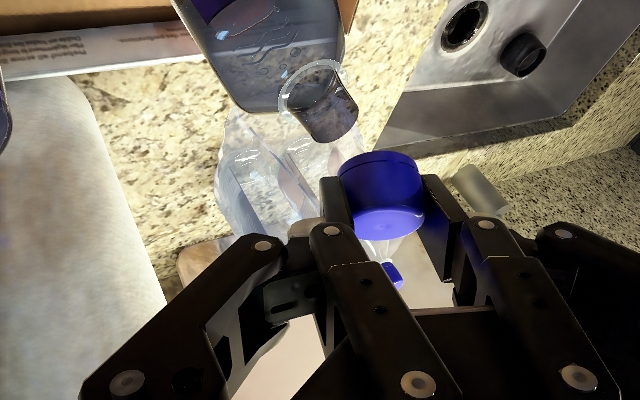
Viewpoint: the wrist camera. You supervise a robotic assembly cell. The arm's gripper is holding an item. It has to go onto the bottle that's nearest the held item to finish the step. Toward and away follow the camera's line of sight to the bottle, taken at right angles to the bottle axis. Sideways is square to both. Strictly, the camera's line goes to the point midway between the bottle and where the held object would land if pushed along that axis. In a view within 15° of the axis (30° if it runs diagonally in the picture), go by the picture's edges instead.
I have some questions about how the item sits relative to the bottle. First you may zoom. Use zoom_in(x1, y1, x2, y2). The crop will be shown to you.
zoom_in(230, 20, 460, 250)
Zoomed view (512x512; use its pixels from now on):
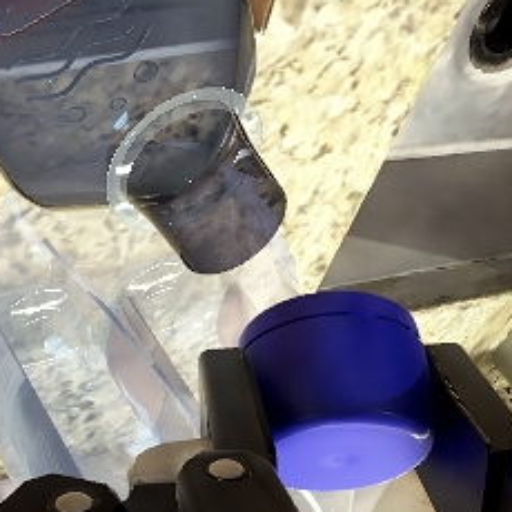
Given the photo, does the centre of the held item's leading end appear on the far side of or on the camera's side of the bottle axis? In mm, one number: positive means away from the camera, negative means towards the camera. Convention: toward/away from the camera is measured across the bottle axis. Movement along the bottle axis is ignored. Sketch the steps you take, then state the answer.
Leading end at (326, 337), bottle at (234, 228)
Gap along the axis ≈ 32.0 mm
Pushed straight on, it lands at (229, 209)
Its miss has a component of 18.8 px towards the camera
Scale that way ≈ 3.24 px/mm
Offset = 18.8 / 3.24 = 5.8 mm
Answer: -5.8
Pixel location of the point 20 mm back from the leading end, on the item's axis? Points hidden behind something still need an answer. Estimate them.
(338, 449)
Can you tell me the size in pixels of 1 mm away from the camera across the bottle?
3.2
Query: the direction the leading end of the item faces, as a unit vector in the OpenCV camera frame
[-0.04, -0.89, 0.46]
